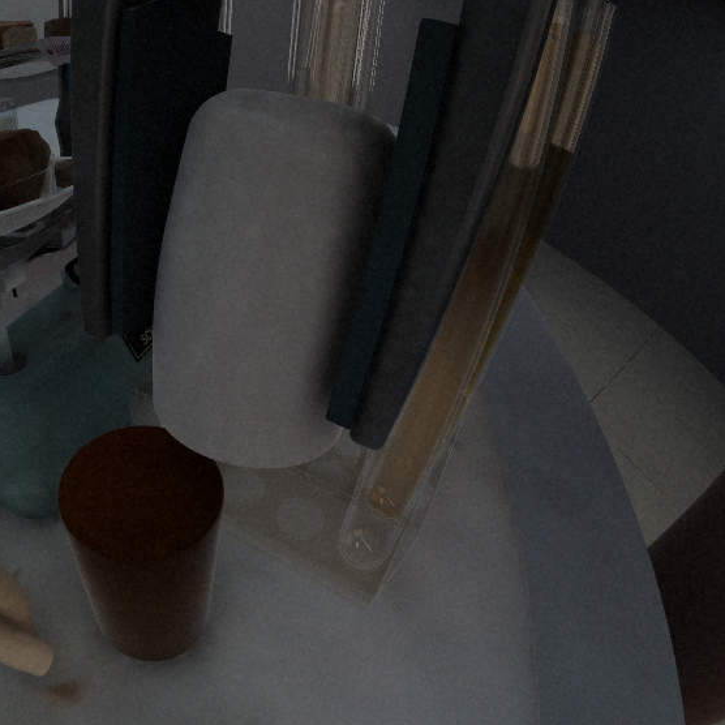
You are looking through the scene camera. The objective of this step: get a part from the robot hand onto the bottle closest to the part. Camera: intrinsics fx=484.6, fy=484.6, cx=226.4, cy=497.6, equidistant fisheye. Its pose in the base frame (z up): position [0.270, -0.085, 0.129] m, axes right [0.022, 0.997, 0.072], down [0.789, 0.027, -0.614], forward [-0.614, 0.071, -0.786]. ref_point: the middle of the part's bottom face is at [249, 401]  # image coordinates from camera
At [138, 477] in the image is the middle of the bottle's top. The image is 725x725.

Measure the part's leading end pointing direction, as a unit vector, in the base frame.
[0.06, -0.04, -1.00]
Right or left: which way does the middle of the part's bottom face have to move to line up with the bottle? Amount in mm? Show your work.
Leading end at [249, 401], bottle at [138, 477]
Gap along the axis ≈ 19.9 mm
Pushed straight on, it lands at [238, 484]
Its miss has a component of 100.5 px right
Scale that way ≈ 5.47 px/mm
Offset = 100.5 / 5.47 = 18.4 mm
Answer: Left, 18.4 mm
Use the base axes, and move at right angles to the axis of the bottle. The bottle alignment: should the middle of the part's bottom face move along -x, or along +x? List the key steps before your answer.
Move right ≈ -18.4 mm, along [-0.02, 1.00, 0.00]
Move to the far side ≈ 1.3 mm, along [-1.00, -0.02, 0.00]
x: -18.4 × -0.02 + 1.3 × -1.0 = -0.9 mm
Answer: -x
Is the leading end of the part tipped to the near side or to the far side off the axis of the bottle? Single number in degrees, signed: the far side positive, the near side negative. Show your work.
If it were straight, the part would be seen about 50° from end-on
It's seen about 54° from end-on
Its top leans 54 - 50 = 4° to the far side, so its leading end points to the near side
Answer: -4
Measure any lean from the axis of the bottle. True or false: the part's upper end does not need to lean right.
true
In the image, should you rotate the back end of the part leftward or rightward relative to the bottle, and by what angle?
Leftward, 2°
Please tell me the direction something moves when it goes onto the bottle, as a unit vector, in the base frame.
[0.00, 0.00, -1.00]
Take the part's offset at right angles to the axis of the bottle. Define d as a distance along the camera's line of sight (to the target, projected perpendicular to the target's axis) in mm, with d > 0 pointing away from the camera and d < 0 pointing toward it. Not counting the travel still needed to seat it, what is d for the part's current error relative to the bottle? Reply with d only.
-1.3
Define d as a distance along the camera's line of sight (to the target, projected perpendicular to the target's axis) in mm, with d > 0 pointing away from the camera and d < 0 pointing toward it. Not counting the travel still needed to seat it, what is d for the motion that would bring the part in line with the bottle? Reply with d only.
1.3
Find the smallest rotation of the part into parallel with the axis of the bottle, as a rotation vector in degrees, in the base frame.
[2, 4, 0]
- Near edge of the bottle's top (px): [131, 547]
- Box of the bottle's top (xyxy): [58, 422, 219, 546]
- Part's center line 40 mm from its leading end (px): [297, 132]
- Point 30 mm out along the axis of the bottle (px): [125, 339]
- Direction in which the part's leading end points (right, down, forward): [-0.11, 0.66, 0.74]
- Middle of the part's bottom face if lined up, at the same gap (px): [130, 394]
